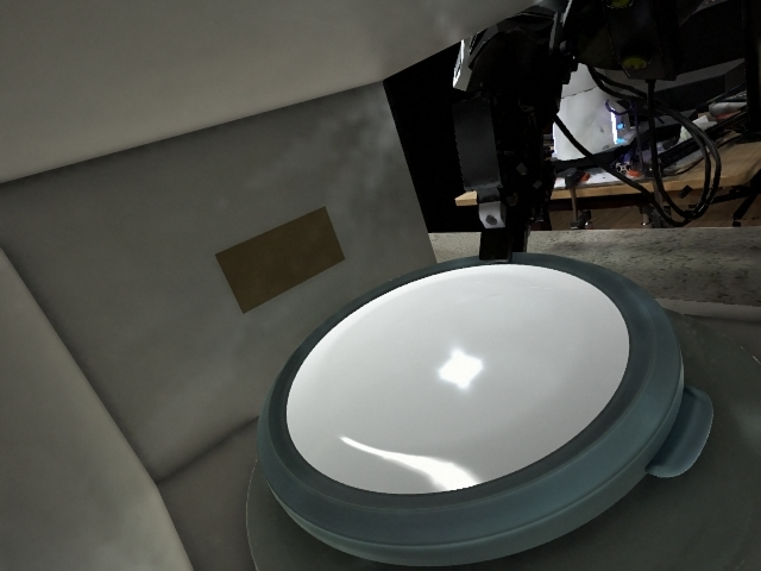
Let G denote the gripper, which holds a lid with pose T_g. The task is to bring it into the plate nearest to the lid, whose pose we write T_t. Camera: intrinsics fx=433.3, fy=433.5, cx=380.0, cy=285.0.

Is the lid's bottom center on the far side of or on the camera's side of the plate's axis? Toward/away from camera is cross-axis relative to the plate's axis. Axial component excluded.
Far side
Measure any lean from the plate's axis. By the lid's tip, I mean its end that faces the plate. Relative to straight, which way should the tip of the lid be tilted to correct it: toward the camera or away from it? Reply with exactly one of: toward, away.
toward
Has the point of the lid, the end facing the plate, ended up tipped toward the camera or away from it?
Away from it
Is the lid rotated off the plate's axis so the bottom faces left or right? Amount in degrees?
1° right
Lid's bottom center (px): (453, 366)
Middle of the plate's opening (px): (477, 399)
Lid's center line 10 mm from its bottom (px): (448, 352)
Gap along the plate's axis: 20.2 mm
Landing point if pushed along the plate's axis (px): (462, 396)
